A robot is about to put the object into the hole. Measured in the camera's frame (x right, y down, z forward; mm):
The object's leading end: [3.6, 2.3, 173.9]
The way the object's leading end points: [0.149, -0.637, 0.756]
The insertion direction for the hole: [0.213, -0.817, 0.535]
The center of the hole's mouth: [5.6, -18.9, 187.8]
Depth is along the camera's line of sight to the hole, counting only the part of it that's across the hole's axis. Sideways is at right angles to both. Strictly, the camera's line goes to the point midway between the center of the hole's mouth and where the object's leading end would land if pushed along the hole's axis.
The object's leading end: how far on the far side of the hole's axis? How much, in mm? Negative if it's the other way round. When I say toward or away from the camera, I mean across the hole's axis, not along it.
0
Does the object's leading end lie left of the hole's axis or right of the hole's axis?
right
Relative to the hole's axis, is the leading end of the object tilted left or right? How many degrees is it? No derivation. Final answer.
left, 1 degree
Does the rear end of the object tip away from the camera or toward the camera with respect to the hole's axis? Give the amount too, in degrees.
toward, 17 degrees
